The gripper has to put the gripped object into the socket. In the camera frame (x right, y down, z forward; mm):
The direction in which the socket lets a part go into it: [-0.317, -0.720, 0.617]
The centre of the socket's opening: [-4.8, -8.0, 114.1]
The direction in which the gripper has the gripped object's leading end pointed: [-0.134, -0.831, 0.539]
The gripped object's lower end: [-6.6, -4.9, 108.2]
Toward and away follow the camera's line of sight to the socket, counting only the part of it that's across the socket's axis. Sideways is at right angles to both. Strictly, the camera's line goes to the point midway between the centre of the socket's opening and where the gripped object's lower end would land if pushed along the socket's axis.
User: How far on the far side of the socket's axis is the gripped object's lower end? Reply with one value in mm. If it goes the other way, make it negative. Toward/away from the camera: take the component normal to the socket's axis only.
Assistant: -3
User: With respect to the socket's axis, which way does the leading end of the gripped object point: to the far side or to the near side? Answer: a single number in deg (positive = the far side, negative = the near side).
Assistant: -5
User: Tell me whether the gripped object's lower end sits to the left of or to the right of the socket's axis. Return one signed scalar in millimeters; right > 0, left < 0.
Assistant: -3
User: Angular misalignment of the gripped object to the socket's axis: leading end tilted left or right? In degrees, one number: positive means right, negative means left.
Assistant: 12
